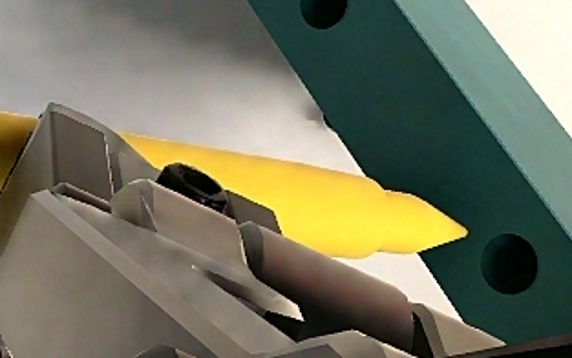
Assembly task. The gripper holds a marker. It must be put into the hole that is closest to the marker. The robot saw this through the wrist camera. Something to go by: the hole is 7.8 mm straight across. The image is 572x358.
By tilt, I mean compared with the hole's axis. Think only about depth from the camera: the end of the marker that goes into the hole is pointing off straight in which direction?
Toward the camera
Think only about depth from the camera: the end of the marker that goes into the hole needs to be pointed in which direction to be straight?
Away from the camera
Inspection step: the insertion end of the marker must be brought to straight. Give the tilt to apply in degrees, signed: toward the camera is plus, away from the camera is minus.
-11°
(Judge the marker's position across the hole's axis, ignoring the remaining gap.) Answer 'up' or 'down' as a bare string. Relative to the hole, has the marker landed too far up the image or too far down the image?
up
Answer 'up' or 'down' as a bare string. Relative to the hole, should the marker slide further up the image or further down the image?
down
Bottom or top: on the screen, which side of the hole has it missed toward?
top
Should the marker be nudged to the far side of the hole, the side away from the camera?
No
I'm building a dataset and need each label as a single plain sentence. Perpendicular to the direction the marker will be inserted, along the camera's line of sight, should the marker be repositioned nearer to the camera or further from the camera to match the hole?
It should be repositioned nearer to the camera.
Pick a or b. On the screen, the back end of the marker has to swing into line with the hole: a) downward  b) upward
a
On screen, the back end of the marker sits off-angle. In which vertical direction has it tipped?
Up
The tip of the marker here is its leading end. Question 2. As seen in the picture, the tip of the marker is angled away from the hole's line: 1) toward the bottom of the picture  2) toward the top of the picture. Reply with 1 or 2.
1
